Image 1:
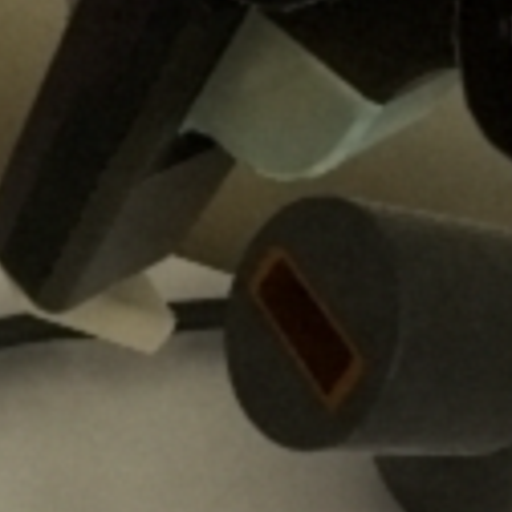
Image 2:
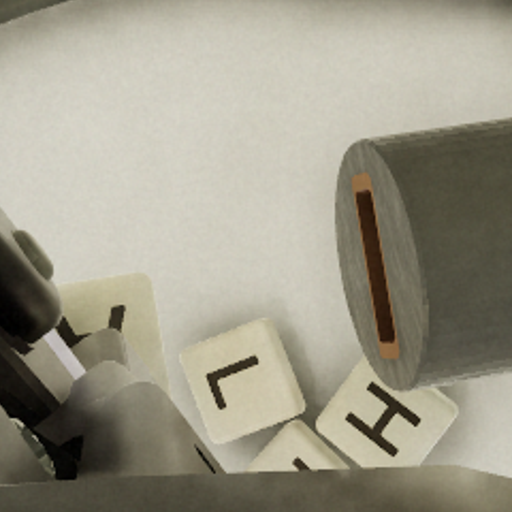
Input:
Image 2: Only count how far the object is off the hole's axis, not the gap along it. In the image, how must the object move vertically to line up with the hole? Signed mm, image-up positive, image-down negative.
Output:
+5.7 mm
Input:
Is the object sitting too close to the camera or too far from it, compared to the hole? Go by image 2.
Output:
Too close
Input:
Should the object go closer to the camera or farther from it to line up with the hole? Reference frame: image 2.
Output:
Farther
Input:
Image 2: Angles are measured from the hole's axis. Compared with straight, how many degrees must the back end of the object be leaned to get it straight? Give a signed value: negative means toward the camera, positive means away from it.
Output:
+14°
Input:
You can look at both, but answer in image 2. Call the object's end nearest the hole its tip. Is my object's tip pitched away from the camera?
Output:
Yes.
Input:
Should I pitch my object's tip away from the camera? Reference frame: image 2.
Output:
No.
